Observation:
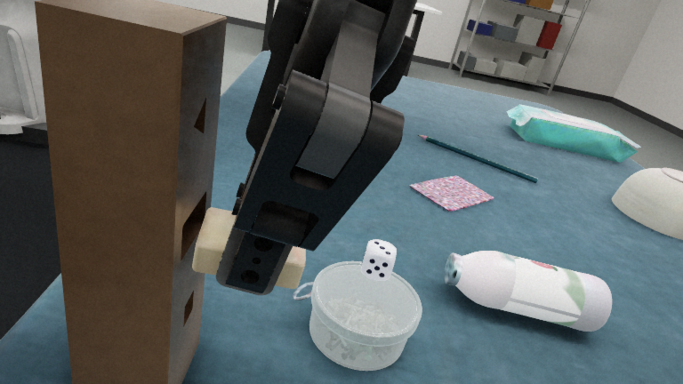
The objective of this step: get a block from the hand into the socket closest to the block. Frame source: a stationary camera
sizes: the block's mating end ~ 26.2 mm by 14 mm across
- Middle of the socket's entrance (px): (194, 224)
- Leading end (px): (198, 236)
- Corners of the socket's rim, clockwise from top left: (206, 190), (204, 223), (180, 262), (182, 225)
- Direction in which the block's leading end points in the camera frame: [-0.96, -0.21, -0.17]
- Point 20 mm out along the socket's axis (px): (243, 233)
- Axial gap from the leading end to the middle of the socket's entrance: 0.24 cm
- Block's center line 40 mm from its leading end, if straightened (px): (295, 255)
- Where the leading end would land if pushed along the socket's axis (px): (192, 235)

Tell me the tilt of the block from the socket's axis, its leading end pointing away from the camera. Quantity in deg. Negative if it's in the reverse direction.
-6

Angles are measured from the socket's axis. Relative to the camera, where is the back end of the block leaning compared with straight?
Away from the camera

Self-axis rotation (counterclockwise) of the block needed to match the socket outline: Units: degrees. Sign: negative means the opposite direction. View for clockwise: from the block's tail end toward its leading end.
-4
